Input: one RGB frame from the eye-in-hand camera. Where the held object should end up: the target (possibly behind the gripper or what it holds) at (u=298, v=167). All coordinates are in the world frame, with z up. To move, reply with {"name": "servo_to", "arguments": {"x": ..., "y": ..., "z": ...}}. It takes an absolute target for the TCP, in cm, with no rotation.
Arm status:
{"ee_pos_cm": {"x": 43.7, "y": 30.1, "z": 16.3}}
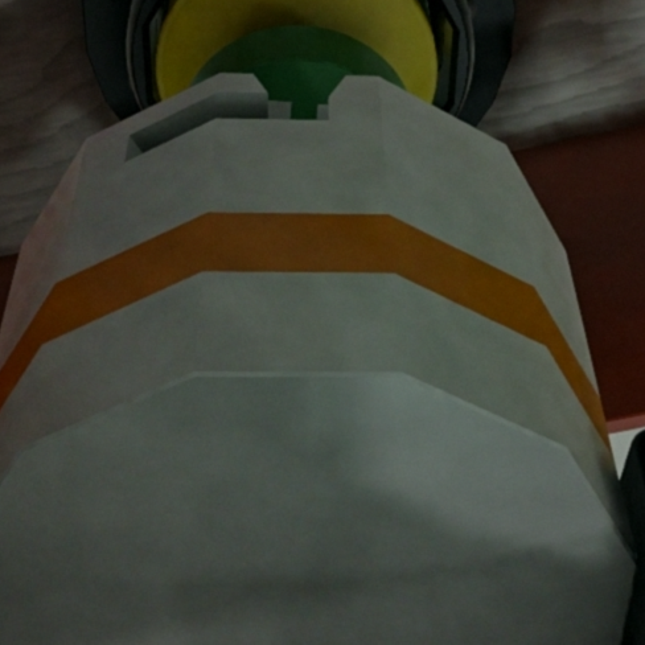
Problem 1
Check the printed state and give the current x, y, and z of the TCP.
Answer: {"x": 43.7, "y": 30.1, "z": 16.3}

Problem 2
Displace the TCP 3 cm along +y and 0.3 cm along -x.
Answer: {"name": "servo_to", "arguments": {"x": 43.4, "y": 33.1, "z": 16.3}}
